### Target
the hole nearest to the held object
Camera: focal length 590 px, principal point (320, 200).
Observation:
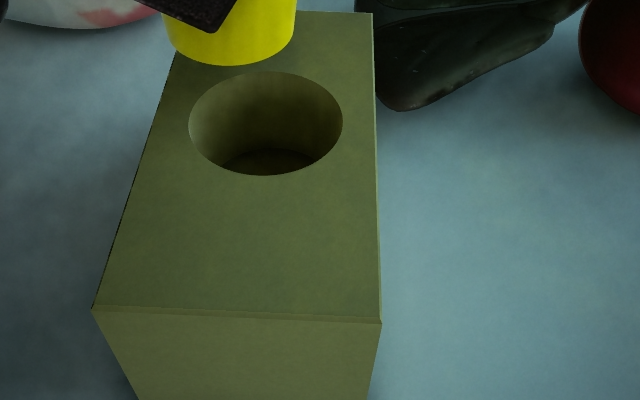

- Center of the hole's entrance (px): (266, 119)
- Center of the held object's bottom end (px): (230, 27)
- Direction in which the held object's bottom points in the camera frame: [-0.04, 0.64, 0.76]
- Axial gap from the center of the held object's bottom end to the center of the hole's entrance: 13 mm
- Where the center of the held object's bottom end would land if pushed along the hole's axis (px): (234, 64)
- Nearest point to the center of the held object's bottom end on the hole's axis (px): (263, 81)
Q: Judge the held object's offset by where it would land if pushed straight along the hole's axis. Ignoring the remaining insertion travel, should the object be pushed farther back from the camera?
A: No.
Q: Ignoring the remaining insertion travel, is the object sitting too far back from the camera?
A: Yes.
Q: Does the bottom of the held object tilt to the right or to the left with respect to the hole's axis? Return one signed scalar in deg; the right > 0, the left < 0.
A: -1
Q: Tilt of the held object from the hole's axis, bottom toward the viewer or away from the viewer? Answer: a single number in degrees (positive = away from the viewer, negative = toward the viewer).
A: 0
